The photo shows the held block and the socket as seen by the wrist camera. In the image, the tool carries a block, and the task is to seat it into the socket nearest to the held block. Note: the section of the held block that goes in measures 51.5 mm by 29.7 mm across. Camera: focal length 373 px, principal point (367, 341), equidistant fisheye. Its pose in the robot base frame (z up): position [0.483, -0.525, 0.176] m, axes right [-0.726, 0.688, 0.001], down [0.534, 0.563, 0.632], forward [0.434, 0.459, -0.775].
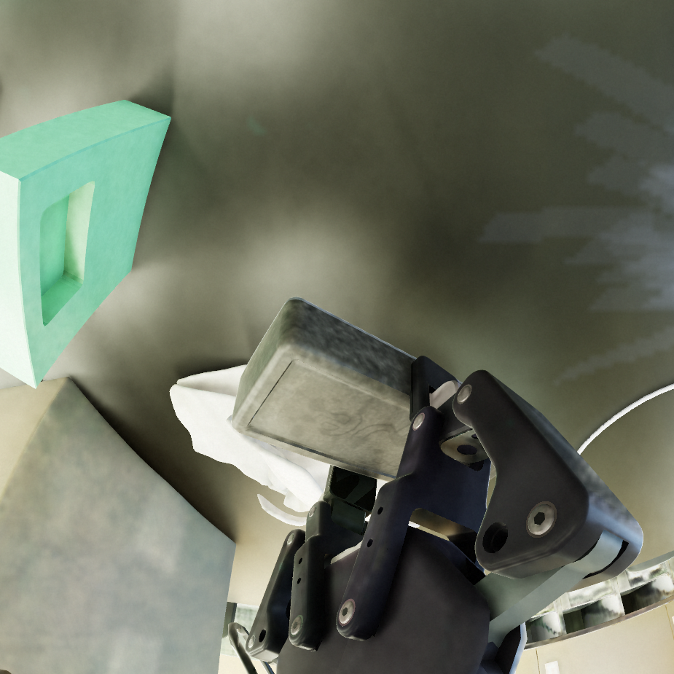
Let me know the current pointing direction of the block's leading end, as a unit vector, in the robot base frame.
[0.20, -0.98, 0.05]
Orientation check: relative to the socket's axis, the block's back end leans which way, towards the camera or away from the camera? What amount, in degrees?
5° away
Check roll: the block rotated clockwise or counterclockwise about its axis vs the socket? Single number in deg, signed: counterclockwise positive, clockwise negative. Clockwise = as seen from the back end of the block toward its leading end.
-6
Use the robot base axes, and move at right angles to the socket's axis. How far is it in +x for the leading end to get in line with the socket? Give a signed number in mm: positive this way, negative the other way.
-2.5
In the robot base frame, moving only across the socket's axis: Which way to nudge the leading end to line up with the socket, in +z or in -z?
-z
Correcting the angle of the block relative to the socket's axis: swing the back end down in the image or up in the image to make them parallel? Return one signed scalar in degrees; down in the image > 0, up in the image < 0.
-1
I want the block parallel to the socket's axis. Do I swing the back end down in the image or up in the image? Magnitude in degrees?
1° up
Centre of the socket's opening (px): (64, 255)
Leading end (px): (255, 361)
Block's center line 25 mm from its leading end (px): (314, 386)
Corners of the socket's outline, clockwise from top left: (40, 211), (96, 178), (83, 285), (43, 329)
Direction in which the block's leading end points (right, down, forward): [-0.82, -0.42, -0.40]
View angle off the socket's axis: 61°
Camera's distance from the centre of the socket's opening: 16.1 cm
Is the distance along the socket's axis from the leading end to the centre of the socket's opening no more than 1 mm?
No
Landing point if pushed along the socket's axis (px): (56, 267)
